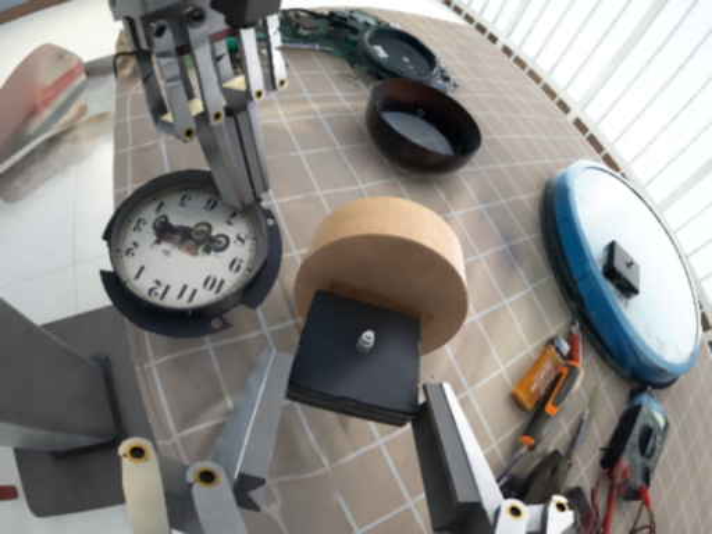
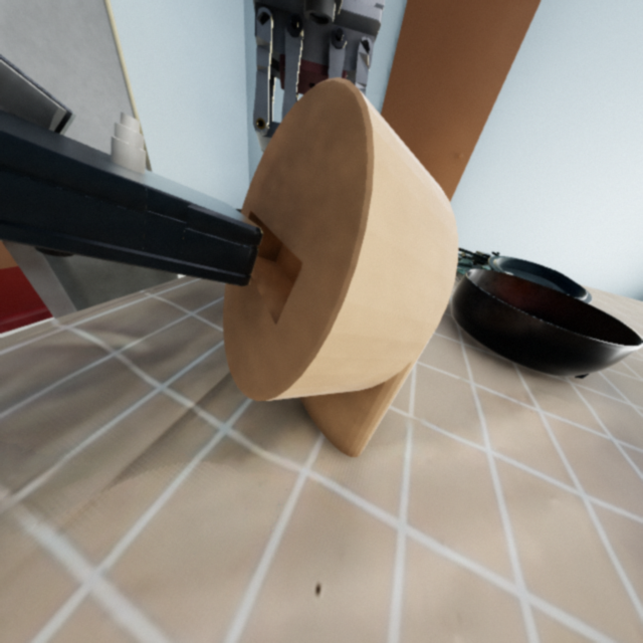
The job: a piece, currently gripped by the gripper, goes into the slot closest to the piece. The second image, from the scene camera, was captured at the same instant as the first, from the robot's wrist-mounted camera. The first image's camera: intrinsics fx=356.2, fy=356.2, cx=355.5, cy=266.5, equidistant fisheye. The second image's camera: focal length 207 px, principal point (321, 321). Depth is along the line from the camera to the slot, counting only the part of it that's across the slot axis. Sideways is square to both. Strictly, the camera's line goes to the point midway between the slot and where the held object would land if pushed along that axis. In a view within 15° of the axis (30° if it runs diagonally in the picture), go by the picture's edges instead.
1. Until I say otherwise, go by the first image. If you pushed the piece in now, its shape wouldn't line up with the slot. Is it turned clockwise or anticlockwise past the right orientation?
It's turned anticlockwise past it.
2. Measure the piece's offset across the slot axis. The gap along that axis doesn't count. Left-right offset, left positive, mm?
6.8 mm
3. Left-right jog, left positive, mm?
-6.8 mm
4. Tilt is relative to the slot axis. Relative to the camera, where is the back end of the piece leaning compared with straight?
Away from the camera
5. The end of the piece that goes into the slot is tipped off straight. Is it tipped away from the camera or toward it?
toward
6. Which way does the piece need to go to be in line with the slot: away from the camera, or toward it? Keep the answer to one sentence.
It needs to go away from the camera.
